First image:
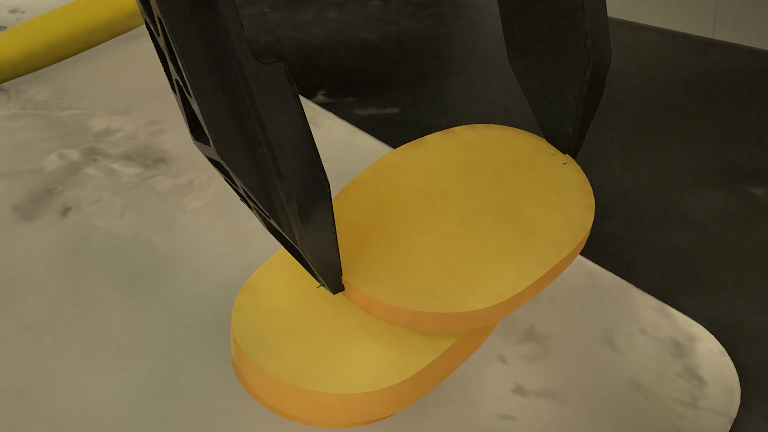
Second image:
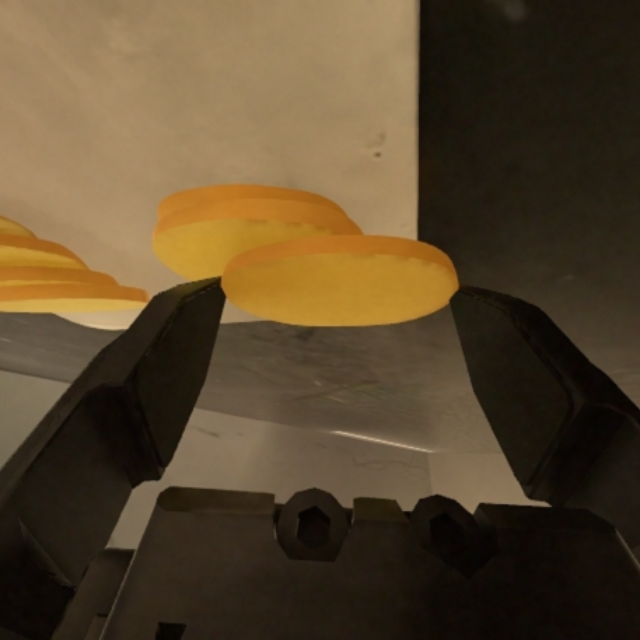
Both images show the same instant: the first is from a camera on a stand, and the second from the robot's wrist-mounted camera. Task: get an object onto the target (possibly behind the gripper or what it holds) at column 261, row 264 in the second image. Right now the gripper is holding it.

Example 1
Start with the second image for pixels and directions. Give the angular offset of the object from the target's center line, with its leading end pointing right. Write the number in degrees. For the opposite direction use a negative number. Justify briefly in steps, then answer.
Leading end at (337, 281)
10 mm back along its center line: (337, 310)
If it were straight, that would be at (337, 310)
The difference has a component of 0.6 px right
At about 3.22 px/mm, that's 0.6 / 3.22 = 0.2 mm
Its tail end leans asin(0.2 / 10) = 1° that way, so its leading end points left
Answer: -1
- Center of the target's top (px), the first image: (377, 283)
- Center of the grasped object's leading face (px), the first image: (461, 224)
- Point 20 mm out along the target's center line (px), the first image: (378, 228)
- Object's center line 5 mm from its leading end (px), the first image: (464, 210)
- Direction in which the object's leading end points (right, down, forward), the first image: [-0.04, 0.67, 0.74]
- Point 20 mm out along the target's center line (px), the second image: (253, 320)
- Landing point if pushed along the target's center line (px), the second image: (336, 267)
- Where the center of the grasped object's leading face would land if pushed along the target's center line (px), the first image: (458, 238)

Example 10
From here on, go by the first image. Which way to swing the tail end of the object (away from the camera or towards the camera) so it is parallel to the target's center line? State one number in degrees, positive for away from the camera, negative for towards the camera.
0
